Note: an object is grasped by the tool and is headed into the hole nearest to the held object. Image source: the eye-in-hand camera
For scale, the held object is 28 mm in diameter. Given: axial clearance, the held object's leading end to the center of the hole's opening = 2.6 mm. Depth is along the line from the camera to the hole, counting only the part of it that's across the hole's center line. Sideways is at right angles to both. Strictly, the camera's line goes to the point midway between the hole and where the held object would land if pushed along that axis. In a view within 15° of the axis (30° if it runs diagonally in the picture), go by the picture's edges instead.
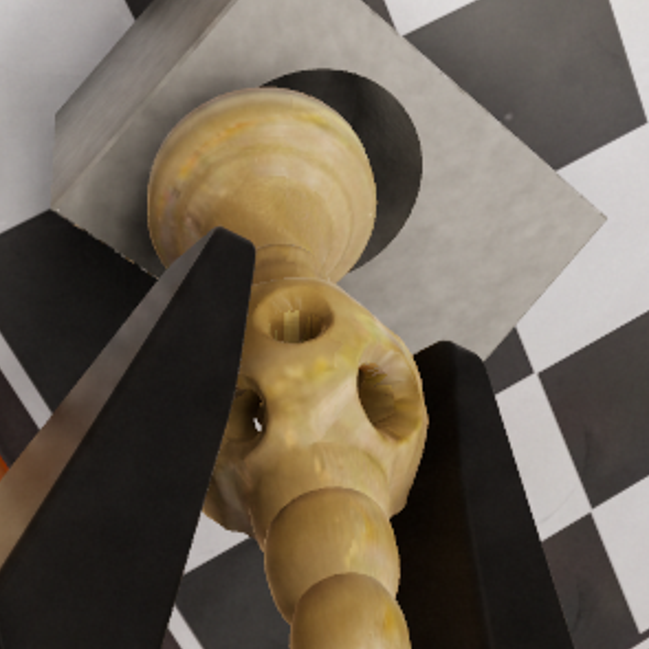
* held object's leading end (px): (259, 181)
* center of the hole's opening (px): (314, 179)
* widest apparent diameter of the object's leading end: 213 px
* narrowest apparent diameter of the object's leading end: 189 px
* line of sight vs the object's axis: 28°
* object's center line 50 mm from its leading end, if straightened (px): (377, 434)
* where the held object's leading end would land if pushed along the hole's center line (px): (256, 173)
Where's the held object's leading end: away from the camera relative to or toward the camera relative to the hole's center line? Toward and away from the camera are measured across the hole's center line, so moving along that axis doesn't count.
toward
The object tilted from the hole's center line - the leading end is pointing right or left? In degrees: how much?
right, 8°
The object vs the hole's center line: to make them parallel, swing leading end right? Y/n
no
